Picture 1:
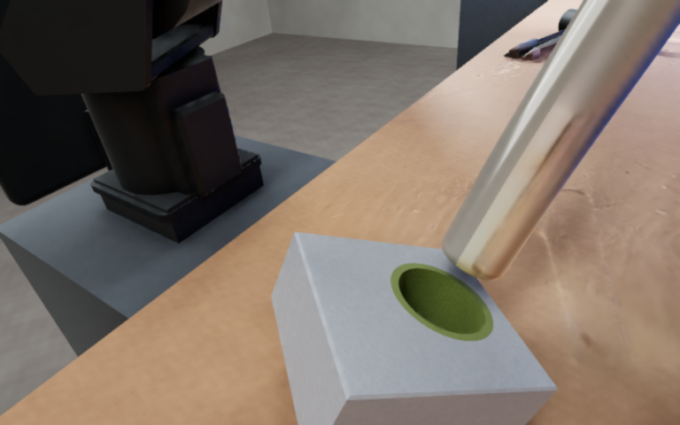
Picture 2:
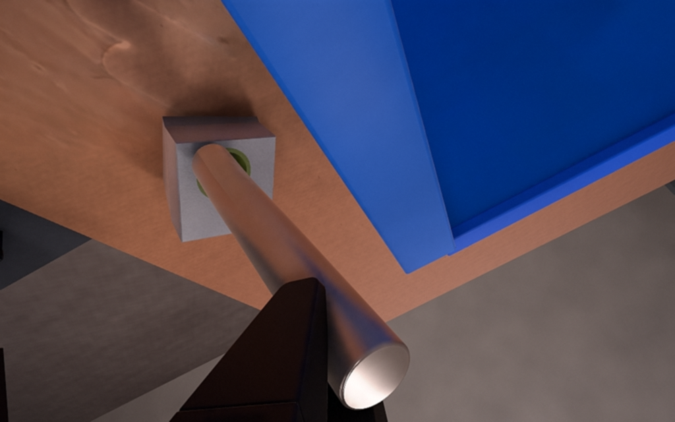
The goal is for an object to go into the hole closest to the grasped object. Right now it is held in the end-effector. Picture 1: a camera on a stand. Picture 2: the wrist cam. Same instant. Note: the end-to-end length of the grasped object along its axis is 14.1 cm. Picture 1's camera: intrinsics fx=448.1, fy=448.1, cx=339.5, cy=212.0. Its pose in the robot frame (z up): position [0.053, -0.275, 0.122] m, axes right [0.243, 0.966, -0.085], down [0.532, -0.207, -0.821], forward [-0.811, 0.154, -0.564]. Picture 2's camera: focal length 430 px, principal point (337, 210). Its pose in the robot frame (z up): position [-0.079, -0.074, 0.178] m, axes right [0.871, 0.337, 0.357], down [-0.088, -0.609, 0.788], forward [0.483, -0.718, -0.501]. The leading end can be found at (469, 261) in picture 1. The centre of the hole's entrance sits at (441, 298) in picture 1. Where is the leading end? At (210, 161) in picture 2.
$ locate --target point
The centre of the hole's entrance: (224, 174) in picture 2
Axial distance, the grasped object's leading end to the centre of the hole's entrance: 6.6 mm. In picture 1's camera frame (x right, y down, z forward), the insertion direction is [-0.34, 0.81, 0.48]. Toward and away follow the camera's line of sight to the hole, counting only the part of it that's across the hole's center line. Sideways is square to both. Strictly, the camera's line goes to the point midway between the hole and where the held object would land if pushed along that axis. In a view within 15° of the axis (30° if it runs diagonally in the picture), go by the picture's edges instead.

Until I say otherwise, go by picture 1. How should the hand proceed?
Swing the object's back end 3.2° toward the camera, pivoting on its leading end. Move the object 13.5 mm toward the camera. Then slide it straight in.
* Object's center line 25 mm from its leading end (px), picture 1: (518, 185)
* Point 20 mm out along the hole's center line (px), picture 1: (479, 238)
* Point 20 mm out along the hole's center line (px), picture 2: (237, 191)
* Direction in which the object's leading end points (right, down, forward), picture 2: [-0.48, -0.42, 0.77]
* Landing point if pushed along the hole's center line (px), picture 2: (206, 156)
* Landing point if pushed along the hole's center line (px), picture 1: (458, 278)
